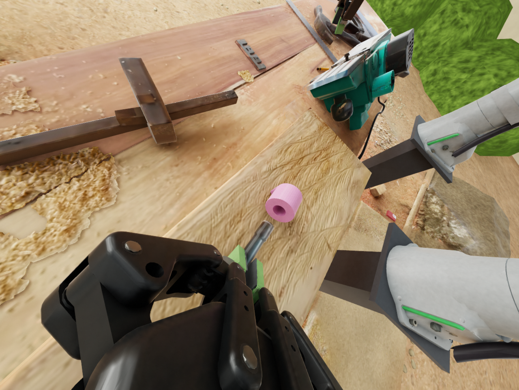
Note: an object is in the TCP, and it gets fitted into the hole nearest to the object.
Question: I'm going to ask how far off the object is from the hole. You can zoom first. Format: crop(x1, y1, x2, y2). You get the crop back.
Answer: crop(230, 180, 330, 280)
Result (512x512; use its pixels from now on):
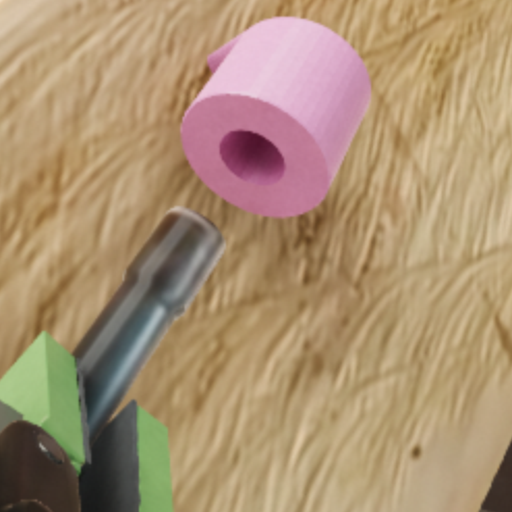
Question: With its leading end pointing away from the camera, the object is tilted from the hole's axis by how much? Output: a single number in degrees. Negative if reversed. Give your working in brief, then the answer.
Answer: Leading end at (197, 229)
30 mm back along its center line: (116, 346)
If it were straight, that would be at (127, 341)
The difference has a component of 12.9 px away from the camera
At about 2.5 px/mm, that's 12.9 / 2.5 = 5.2 mm
Its rear end leans asin(5.2 / 30) = 10° that way, so its leading end points toward the camera
Answer: -10
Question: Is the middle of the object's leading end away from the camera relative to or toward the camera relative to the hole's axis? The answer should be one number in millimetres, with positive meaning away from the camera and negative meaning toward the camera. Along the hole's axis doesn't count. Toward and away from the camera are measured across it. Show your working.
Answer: Leading end at (197, 229), hole at (251, 158)
Gap along the axis ≈ 17.7 mm
Pushed straight in, it lands at (230, 174)
Its miss has a component of 25.0 px away from the camera
Scale that way ≈ 2.98 px/mm
Offset = 25.0 / 2.98 = 8.4 mm
Answer: 8.4
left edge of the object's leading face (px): (168, 209)
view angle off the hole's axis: 48°
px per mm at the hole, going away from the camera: 3.1
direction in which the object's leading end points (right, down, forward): [0.54, -0.64, 0.54]
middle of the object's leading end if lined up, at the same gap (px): (218, 213)
